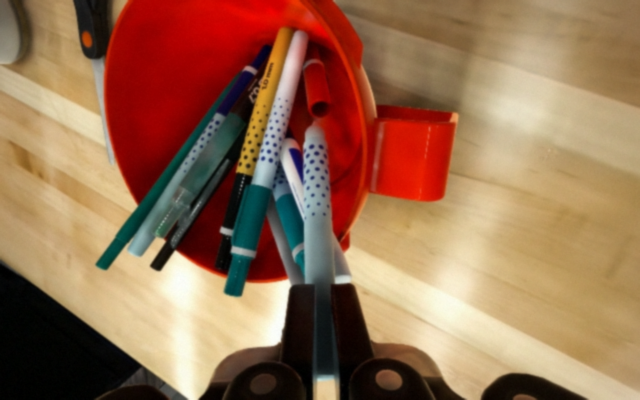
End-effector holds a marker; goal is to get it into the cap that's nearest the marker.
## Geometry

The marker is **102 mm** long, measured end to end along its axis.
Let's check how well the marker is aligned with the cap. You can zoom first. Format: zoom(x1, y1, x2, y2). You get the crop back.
zoom(260, 70, 390, 200)
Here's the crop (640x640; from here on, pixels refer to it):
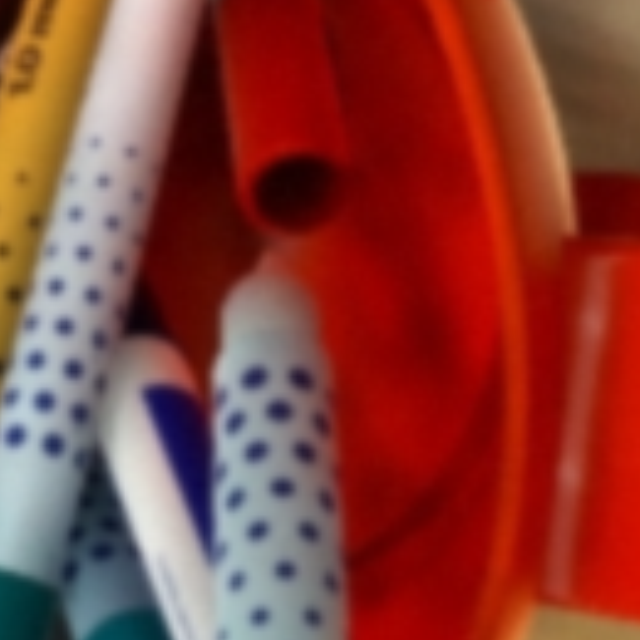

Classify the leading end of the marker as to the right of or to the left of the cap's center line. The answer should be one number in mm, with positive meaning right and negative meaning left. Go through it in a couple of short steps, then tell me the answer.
Leading end at (269, 253), cap at (299, 192)
Gap along the axis ≈ 15.1 mm
Pushed straight in, it lands at (253, 147)
Its miss has a component of 38.6 px left
Scale that way ≈ 10.32 px/mm
Offset = 38.6 / 10.32 = 3.7 mm
Answer: -3.7

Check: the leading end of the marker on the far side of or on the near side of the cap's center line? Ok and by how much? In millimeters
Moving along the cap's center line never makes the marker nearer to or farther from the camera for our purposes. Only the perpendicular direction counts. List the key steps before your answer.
Leading end at (269, 253), cap at (299, 192)
Gap along the axis ≈ 15.1 mm
Pushed straight in, it lands at (253, 147)
Its miss has a component of 52.9 px to the near side
Scale that way ≈ 8.34 px/mm
Offset = 52.9 / 8.34 = 6.3 mm
Answer: Near side, 6.3 mm

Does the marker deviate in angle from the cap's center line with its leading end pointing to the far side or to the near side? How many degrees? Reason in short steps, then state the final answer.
Leading end at (269, 253)
30 mm back along its center line: (277, 507)
If it were straight, that would be at (306, 508)
The difference has a component of 3.9 px to the near side
At about 8.07 px/mm, that's 3.9 / 8.07 = 0.5 mm
Its back end leans asin(0.5 / 30) = 1° that way, so its leading end points to the far side
Answer: Far side, 1°
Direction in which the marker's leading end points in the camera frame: [-0.03, -0.81, 0.59]
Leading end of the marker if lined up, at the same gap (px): (317, 298)
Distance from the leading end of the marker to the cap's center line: 7.4 mm
